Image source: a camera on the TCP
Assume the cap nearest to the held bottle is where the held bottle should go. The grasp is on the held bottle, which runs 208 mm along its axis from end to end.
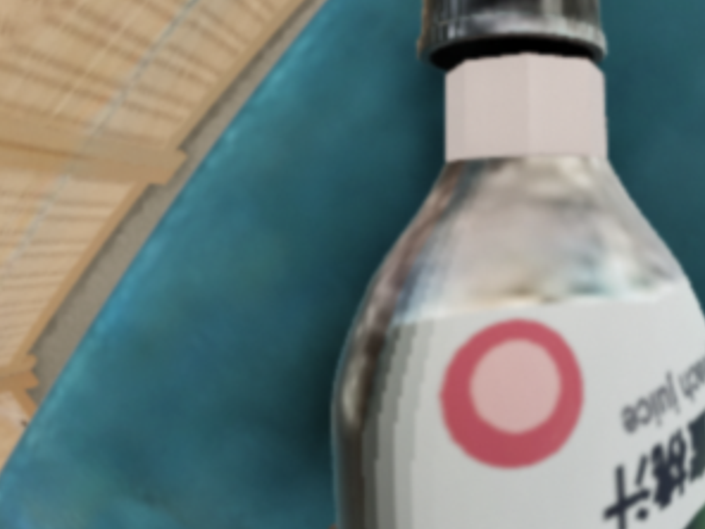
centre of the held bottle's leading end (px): [524, 73]
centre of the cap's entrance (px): [511, 59]
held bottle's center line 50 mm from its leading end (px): [529, 357]
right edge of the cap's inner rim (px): [594, 58]
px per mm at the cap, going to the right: 5.6
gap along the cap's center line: 2 mm
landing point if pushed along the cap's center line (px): [524, 60]
